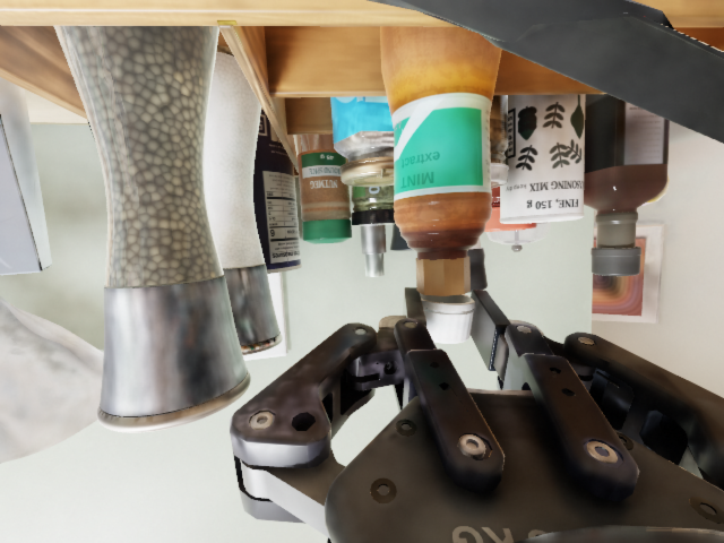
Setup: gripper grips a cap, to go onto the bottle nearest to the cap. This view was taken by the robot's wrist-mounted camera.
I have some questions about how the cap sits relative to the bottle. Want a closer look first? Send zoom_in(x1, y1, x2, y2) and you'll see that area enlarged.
zoom_in(400, 260, 520, 380)
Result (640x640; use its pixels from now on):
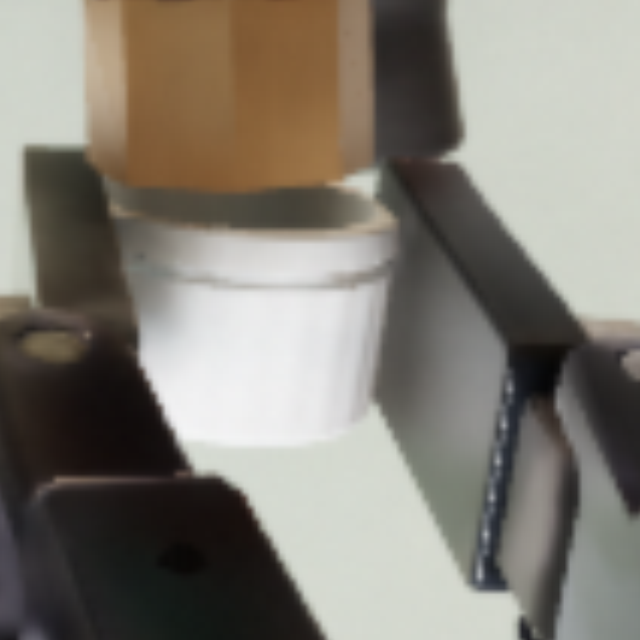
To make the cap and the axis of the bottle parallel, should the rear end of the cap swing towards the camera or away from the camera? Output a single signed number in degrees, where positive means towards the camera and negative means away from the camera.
+1
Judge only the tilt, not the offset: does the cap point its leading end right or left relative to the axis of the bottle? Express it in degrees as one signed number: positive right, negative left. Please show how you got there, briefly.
Leading end at (231, 196)
10 mm back along its center line: (223, 301)
If it were straight, that would be at (234, 302)
The difference has a component of 10.7 px left
At about 11.02 px/mm, that's 10.7 / 11.02 = 1.0 mm
Its rear end leans asin(1.0 / 10) = 6° that way, so its leading end points right
Final answer: +6
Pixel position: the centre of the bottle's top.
(228, 166)
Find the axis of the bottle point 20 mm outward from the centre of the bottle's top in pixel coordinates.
(234, 383)
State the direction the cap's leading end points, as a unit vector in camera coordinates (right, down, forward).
[0.04, -0.99, -0.15]
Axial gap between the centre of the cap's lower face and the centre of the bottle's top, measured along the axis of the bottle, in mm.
3.8 mm
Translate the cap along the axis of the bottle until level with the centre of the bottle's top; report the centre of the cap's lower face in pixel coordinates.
(230, 156)
